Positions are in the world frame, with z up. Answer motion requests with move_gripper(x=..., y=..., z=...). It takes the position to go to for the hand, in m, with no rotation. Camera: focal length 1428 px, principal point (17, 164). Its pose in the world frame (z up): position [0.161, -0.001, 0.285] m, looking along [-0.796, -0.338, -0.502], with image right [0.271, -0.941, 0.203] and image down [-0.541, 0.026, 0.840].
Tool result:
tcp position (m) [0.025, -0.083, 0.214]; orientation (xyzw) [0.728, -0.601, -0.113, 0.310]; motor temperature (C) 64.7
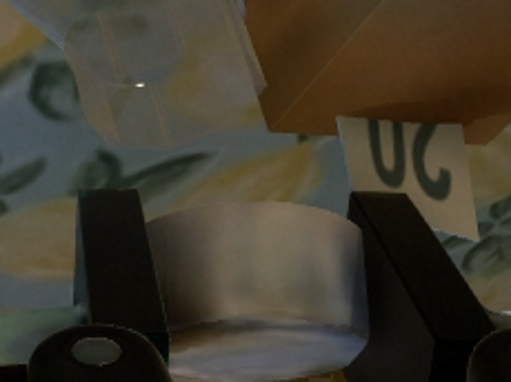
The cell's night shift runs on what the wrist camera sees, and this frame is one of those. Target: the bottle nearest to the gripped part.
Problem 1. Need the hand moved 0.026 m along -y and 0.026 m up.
move_gripper(x=0.025, y=-0.109, z=0.240)
